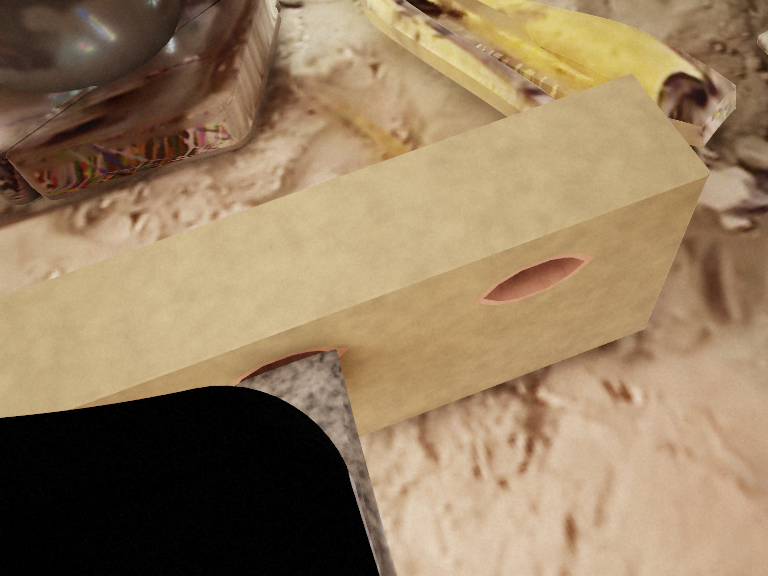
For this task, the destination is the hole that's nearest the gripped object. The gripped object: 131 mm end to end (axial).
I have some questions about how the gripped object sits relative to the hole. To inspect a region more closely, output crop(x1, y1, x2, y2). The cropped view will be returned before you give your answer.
crop(210, 250, 420, 460)
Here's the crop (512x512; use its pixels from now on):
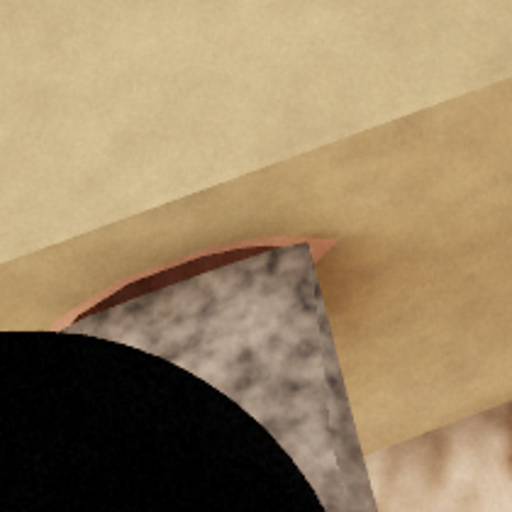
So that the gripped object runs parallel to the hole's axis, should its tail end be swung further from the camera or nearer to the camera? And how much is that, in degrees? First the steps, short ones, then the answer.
If it were straight, the gripped object would be seen about 62° from end-on
It's seen about 60° from end-on
Its tail end leans 62 - 60 = 2° nearer to the camera, so its leading end points further from the camera
Answer: 2° further
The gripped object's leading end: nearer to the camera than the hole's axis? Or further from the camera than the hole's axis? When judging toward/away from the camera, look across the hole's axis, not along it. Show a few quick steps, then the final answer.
Leading end at (183, 285), hole at (183, 297)
Gap along the axis ≈ 1.8 mm
Pushed straight in, it lands at (178, 268)
Its miss has a component of 28.5 px nearer to the camera
Scale that way ≈ 5.04 px/mm
Offset = 28.5 / 5.04 = 5.7 mm
Answer: Nearer
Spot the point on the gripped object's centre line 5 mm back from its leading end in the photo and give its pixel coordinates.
(196, 332)
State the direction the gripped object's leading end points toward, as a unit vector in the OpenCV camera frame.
[-0.31, -0.78, 0.55]
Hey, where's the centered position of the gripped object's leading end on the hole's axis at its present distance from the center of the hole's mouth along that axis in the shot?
(188, 313)
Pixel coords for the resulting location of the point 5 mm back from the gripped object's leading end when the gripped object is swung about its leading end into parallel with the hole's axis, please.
(197, 333)
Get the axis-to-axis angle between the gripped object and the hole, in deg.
2
